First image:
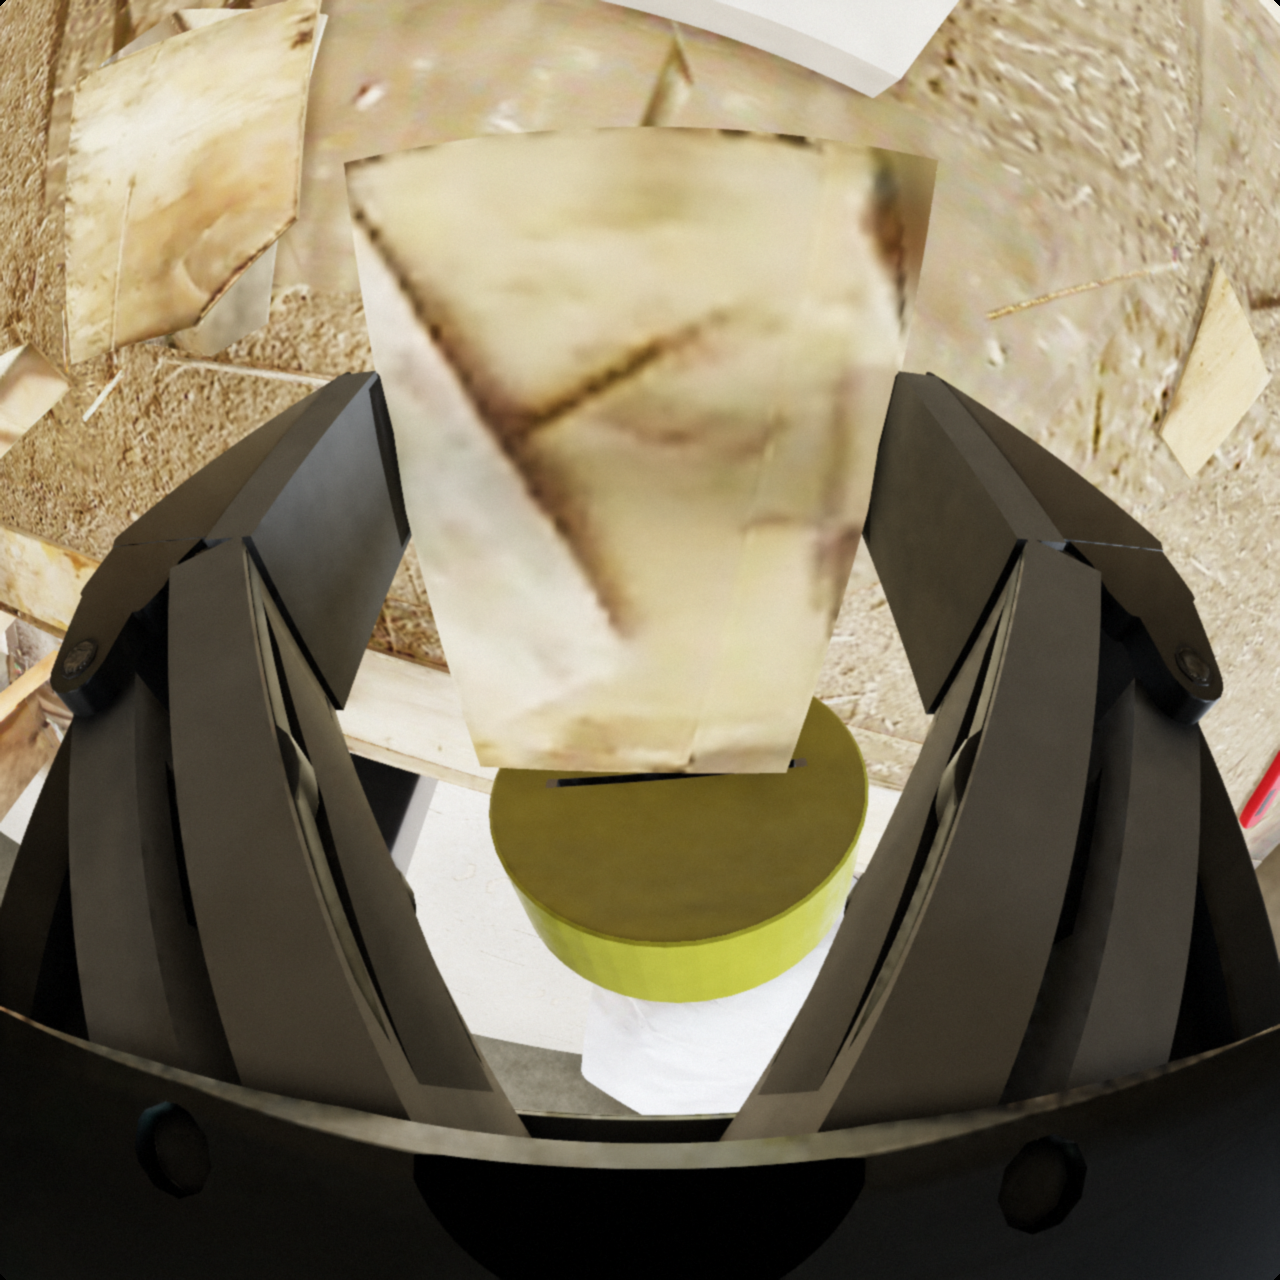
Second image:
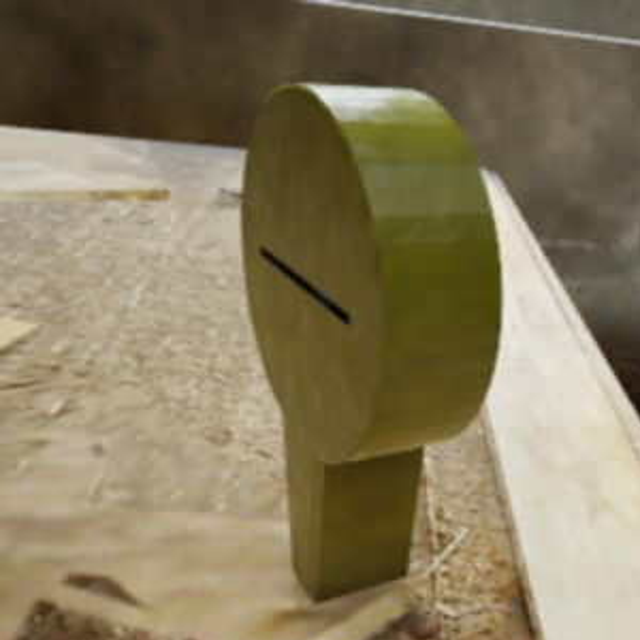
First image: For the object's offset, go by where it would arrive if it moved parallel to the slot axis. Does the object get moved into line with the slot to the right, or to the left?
right
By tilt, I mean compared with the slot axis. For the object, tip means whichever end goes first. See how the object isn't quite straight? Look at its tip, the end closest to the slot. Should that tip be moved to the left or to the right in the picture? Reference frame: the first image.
Right
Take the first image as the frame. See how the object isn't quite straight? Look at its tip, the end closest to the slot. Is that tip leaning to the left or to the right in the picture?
Left
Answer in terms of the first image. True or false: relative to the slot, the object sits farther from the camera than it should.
False
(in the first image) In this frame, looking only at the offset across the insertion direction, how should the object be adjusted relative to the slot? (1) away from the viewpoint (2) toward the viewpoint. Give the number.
1
